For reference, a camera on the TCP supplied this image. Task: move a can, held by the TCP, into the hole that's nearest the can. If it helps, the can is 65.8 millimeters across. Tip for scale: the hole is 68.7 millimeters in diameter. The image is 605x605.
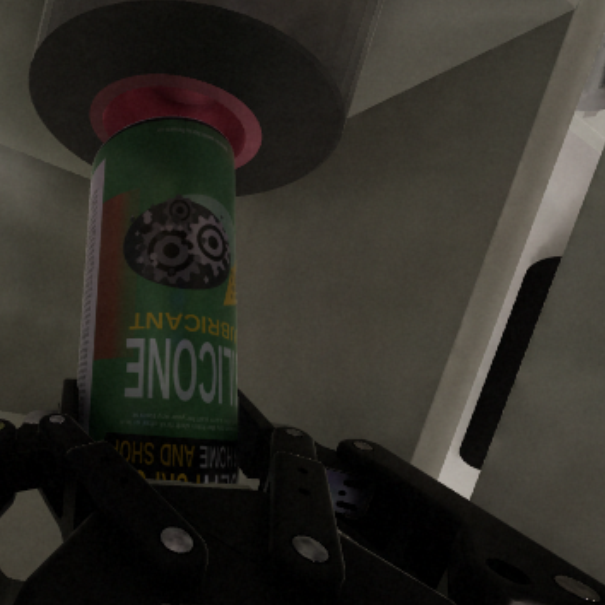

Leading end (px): (160, 169)
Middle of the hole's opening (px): (171, 135)
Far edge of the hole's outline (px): (162, 167)
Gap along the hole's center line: 17.9 mm
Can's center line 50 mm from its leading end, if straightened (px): (132, 271)
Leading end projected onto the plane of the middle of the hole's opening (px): (170, 131)
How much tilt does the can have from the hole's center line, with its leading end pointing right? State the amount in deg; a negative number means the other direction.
-12.0
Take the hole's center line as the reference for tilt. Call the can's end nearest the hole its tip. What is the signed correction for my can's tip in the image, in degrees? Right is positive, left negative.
12.0°
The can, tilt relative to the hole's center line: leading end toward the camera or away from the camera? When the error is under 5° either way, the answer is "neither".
Away
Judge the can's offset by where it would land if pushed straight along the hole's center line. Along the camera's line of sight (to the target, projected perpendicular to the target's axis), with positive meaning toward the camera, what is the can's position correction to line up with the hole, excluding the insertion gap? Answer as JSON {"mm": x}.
{"mm": -3.8}
